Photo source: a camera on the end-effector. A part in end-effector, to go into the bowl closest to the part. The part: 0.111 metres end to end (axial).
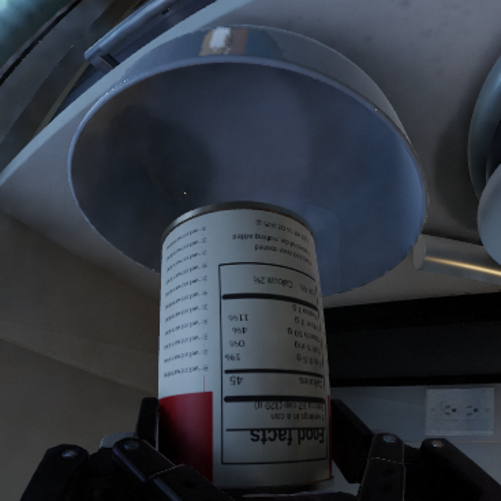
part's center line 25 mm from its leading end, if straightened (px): [231, 291]
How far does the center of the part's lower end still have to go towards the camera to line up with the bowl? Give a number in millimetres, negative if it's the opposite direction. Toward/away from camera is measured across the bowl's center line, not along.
7
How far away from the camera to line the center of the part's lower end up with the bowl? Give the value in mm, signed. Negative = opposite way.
-7
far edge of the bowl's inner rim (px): [231, 294]
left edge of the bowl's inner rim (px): [79, 201]
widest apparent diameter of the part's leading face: 154 px
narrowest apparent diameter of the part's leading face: 78 px
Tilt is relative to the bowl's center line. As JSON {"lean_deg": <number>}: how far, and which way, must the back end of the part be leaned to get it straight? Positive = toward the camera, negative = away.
{"lean_deg": 4}
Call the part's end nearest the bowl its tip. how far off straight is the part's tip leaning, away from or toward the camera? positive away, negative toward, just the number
-4°
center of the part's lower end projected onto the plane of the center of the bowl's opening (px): [241, 226]
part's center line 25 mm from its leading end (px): [240, 293]
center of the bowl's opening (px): [243, 217]
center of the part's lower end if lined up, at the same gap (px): [240, 238]
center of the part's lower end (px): [238, 246]
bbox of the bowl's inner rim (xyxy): [72, 62, 420, 298]
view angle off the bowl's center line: 51 degrees
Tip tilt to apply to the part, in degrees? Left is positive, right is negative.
-10°
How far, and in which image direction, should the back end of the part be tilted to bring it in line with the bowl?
10° to the left
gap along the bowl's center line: 13 mm
